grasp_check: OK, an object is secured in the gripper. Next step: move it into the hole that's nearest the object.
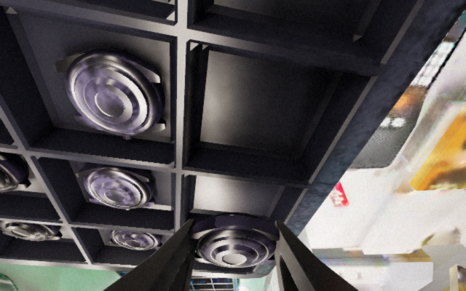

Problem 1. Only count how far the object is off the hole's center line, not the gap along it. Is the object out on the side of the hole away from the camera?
No
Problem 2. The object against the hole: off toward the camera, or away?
toward the camera
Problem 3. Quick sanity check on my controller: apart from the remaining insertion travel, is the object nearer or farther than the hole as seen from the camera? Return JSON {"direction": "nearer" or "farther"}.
{"direction": "nearer"}
